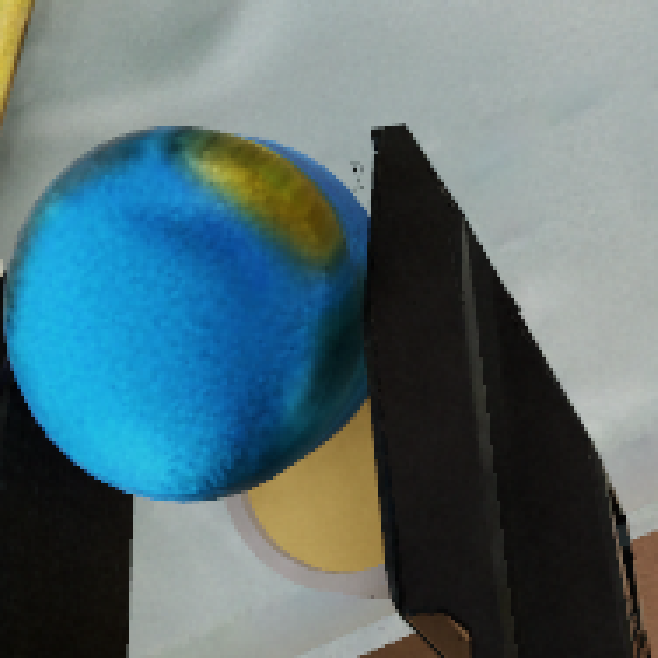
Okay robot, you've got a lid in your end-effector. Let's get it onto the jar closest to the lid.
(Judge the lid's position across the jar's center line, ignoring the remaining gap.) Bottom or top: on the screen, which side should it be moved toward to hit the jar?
bottom

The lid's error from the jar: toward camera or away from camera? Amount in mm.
Away from camera, 7.3 mm.

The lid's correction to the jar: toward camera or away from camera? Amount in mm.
Toward camera, 7.3 mm.

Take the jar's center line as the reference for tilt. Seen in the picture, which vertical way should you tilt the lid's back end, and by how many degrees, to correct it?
Up, 9°

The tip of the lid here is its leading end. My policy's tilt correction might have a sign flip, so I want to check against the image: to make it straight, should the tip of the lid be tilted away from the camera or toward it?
The tip should be tilted toward the camera.

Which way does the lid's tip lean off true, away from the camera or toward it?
Away

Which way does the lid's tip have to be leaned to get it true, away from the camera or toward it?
Toward
